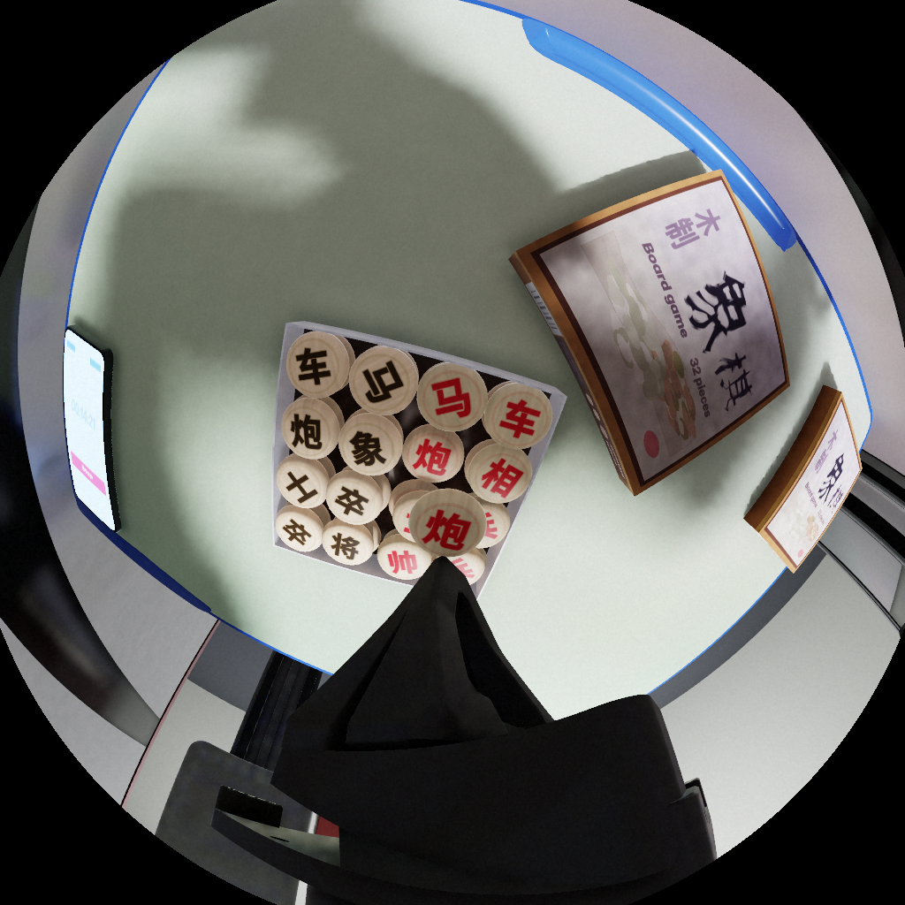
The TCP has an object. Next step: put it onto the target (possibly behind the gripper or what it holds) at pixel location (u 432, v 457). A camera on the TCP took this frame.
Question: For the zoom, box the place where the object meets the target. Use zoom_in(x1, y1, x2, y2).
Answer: zoom_in(340, 370, 530, 560)
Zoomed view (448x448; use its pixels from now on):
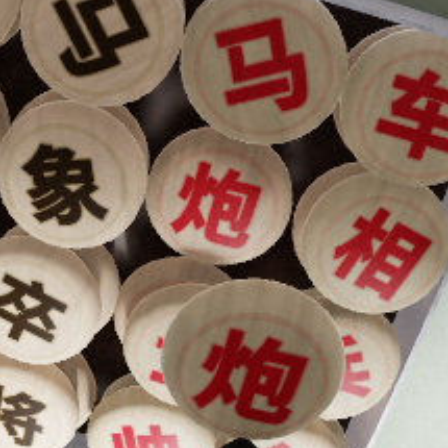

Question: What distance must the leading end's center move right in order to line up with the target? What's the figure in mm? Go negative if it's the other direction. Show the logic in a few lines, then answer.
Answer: Leading end at (253, 347), target at (217, 206)
Gap along the axis ≈ 29.6 mm
Pushed straight on, it lands at (258, 255)
Its miss has a component of 47.0 px right
Scale that way ≈ 5.56 px/mm
Offset = 47.0 / 5.56 = 8.5 mm
Answer: -8.5

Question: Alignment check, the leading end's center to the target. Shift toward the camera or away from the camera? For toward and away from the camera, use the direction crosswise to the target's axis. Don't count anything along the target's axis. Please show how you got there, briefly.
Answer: Leading end at (253, 347), target at (217, 206)
Gap along the axis ≈ 29.6 mm
Pushed straight on, it lands at (258, 255)
Its miss has a component of 44.4 px away from the camera
Scale that way ≈ 4.99 px/mm
Offset = 44.4 / 4.99 = 8.9 mm
Answer: toward
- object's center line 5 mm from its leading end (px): (252, 366)
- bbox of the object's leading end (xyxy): [170, 273, 337, 412]
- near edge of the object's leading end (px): (263, 274)
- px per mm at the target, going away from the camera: 5.1
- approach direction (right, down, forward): [0.02, -0.39, 0.92]
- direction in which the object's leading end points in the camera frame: [0.02, -0.39, 0.92]
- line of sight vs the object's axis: 34 deg
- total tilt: 0 deg
